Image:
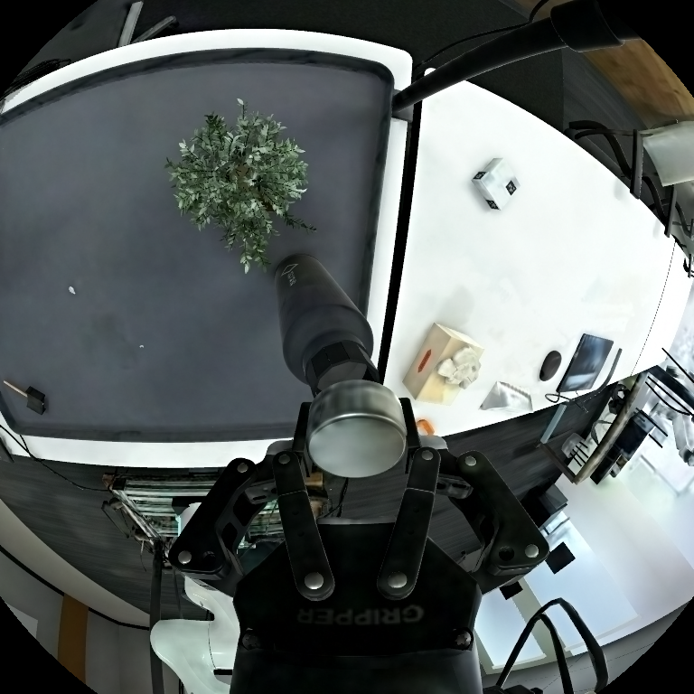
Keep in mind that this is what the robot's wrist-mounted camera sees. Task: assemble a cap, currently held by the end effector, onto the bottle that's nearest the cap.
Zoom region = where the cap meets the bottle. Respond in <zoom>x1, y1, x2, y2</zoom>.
<zoom>250, 310, 440, 500</zoom>
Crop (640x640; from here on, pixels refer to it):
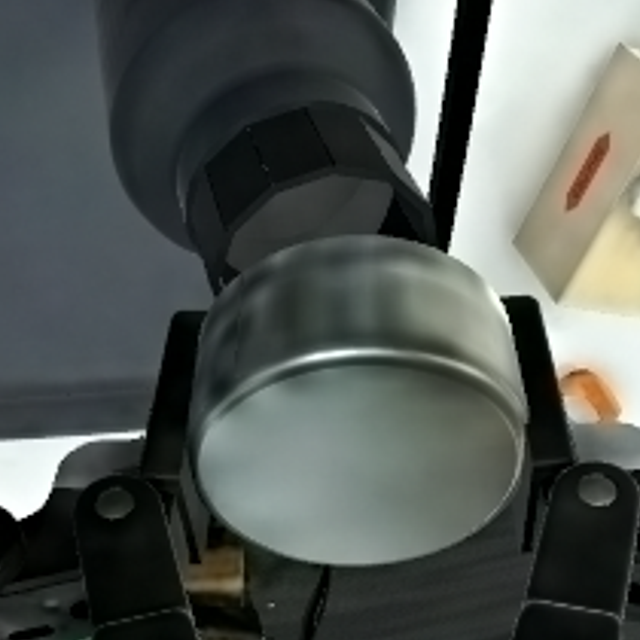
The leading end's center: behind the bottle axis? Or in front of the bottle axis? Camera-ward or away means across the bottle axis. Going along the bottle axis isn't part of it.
in front
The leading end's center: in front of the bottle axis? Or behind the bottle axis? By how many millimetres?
4.2 mm in front
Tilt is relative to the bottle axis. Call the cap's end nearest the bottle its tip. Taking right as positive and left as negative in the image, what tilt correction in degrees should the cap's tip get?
-14.2°
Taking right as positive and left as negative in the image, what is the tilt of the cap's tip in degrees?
14.2°
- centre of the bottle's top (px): (327, 268)
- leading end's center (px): (355, 359)
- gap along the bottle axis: 28.4 mm
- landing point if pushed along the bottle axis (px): (311, 256)
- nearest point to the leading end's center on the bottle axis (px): (373, 371)
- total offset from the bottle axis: 4.6 mm
